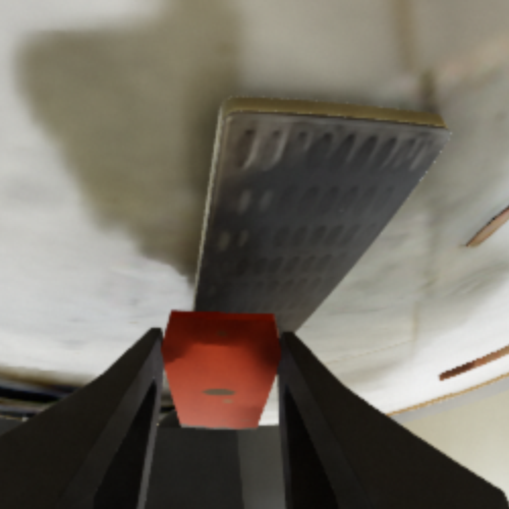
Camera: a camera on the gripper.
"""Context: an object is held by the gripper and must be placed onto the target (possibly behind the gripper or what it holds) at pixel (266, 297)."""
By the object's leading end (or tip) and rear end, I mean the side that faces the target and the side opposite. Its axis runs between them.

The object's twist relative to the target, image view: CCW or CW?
CCW

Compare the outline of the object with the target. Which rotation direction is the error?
Counterclockwise

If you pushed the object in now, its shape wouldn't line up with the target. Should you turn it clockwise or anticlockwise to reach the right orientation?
Turn it clockwise.

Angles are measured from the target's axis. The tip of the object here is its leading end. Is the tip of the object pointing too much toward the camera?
No

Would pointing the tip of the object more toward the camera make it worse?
No

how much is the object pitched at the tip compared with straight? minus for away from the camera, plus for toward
-12°

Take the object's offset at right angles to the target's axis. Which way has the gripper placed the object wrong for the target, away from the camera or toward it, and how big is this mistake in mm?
Away from the camera, 8.2 mm.

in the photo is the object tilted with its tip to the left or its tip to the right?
right

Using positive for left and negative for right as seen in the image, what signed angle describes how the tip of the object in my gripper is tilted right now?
-6°

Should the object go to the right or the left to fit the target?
It should go to the right.

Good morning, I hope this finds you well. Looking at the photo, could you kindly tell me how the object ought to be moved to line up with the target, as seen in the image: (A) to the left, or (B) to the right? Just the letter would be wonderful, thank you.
B

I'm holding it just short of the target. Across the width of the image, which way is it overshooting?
To the left.
